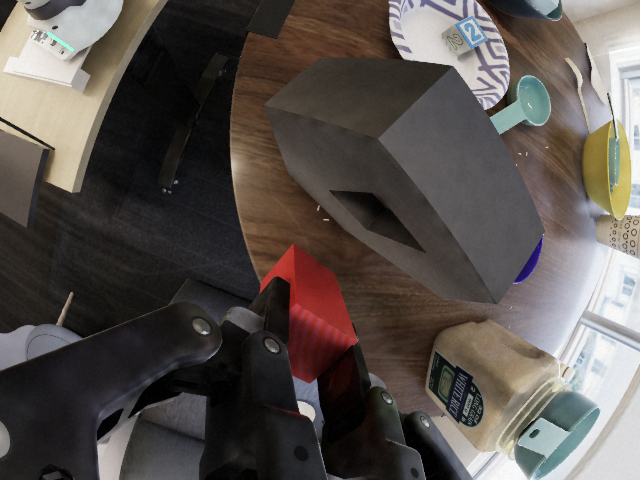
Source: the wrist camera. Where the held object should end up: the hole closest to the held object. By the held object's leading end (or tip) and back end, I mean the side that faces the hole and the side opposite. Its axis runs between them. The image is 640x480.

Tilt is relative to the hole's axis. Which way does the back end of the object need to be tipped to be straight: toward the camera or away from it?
The back end needs to be tipped toward the camera.
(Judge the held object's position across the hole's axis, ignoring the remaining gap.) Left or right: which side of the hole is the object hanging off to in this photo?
right
